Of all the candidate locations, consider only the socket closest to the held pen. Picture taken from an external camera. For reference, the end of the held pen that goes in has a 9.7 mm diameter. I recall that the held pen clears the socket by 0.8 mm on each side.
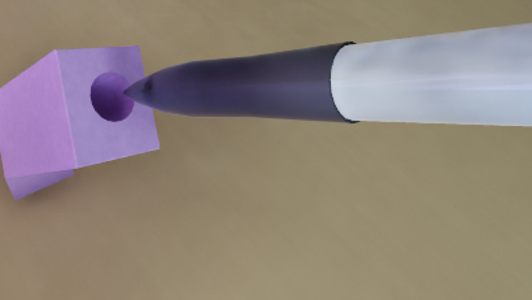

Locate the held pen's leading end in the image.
(126, 92)

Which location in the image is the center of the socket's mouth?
(113, 96)

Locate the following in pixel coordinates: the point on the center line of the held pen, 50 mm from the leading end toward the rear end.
(348, 82)

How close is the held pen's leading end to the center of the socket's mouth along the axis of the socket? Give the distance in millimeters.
6.2 mm

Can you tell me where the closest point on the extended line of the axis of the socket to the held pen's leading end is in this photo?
(127, 91)

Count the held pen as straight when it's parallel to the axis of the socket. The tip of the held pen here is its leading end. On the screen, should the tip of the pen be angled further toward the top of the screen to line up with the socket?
No

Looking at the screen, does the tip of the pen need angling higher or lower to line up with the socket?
Lower

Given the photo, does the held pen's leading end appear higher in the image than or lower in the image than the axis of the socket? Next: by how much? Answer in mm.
lower, 0.2 mm

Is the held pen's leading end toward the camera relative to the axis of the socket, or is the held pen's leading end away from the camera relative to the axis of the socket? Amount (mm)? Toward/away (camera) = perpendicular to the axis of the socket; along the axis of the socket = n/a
toward, 0.4 mm
